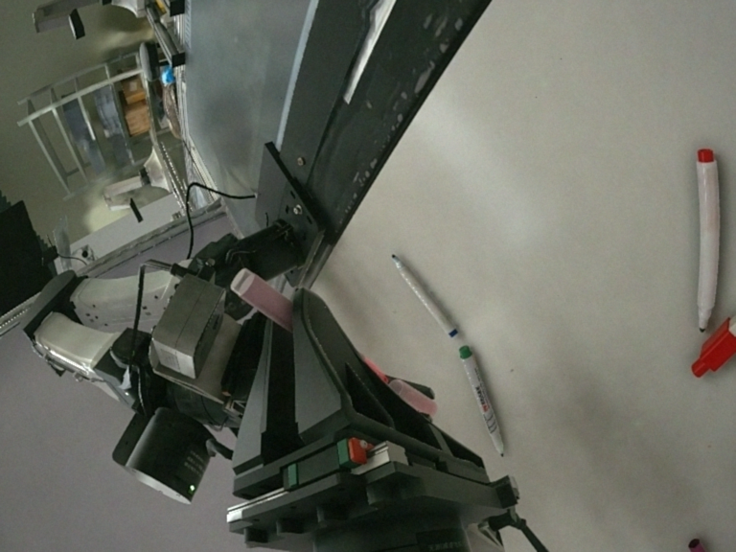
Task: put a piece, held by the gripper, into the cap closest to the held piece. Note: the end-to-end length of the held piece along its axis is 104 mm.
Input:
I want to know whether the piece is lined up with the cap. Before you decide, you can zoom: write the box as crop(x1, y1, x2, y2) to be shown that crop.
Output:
crop(340, 330, 440, 430)
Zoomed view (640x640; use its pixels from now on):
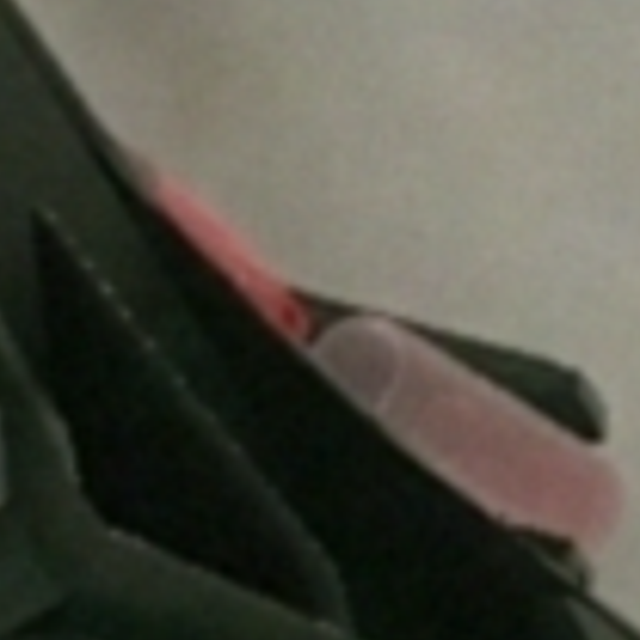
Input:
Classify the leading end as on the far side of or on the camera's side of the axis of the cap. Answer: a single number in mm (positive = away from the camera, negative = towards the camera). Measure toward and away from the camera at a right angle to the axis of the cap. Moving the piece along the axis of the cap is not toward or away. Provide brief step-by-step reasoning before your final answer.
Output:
Leading end at (300, 336), cap at (351, 372)
Gap along the axis ≈ 14.1 mm
Pushed straight in, it lands at (390, 394)
Its miss has a component of 44.4 px towards the camera
Scale that way ≈ 7.5 px/mm
Offset = 44.4 / 7.5 = 5.9 mm
Answer: -5.9
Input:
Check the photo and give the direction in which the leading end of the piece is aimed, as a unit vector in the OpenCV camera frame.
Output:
[0.64, 0.58, 0.51]
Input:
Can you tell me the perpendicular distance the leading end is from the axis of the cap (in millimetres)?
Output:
5.9
